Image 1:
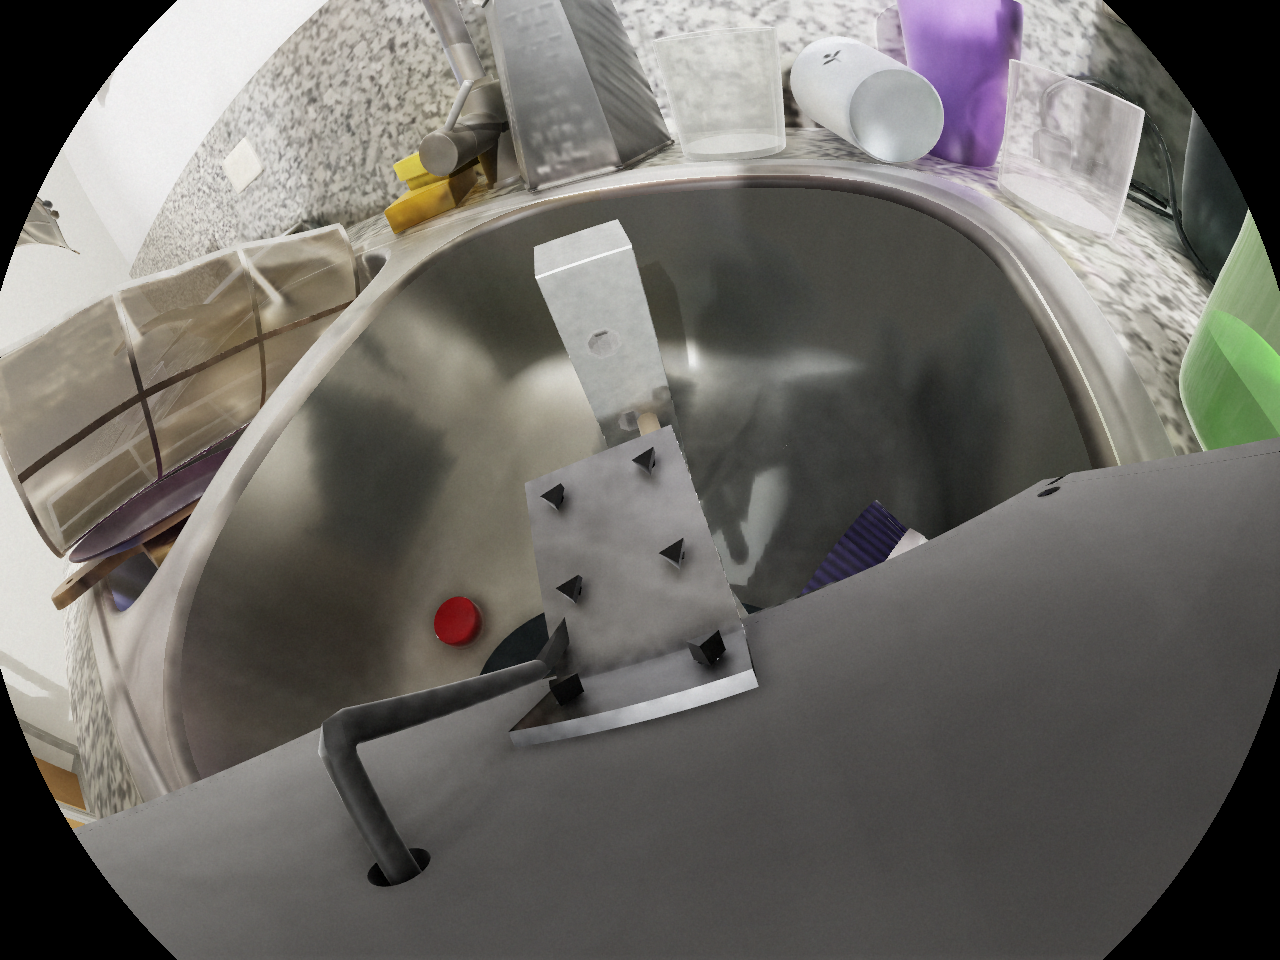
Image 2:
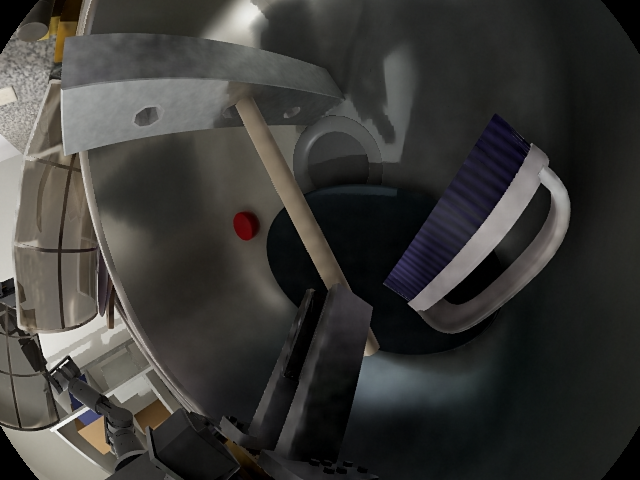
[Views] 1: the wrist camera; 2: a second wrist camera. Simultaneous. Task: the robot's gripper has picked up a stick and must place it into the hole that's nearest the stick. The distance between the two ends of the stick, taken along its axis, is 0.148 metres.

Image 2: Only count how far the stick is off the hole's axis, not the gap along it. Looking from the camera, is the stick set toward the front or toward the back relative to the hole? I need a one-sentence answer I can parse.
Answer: It is set toward the front.

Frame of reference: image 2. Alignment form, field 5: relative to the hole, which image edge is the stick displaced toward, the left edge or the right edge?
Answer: Right edge

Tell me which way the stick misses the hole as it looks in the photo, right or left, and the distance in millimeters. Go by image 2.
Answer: Right, 7.1 millimeters

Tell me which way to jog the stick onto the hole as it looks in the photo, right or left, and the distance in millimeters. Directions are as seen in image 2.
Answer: Left, 7.1 millimeters
